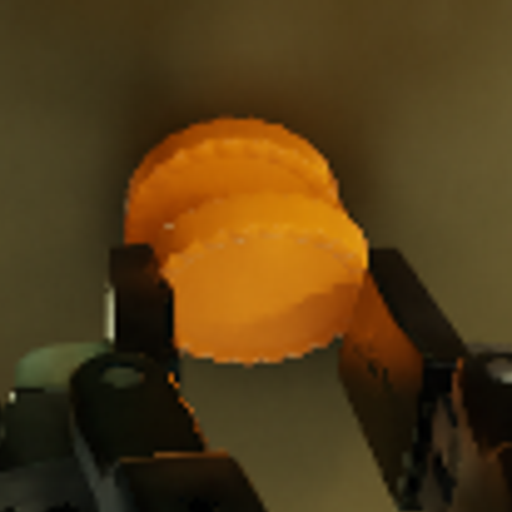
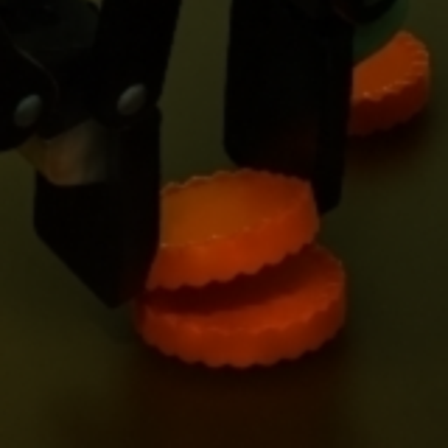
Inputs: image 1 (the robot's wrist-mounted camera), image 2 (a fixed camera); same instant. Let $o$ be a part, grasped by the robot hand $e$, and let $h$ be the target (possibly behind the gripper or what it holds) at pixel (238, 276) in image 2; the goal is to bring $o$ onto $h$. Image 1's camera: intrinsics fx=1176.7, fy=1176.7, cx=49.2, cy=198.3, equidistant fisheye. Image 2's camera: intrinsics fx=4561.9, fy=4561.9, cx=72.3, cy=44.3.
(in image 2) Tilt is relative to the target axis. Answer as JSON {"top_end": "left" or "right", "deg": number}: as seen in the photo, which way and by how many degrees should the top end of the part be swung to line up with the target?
{"top_end": "right", "deg": 11}

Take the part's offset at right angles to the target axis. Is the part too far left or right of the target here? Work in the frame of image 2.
left

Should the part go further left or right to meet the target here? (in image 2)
right

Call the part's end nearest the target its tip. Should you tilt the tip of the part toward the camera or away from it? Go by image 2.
away
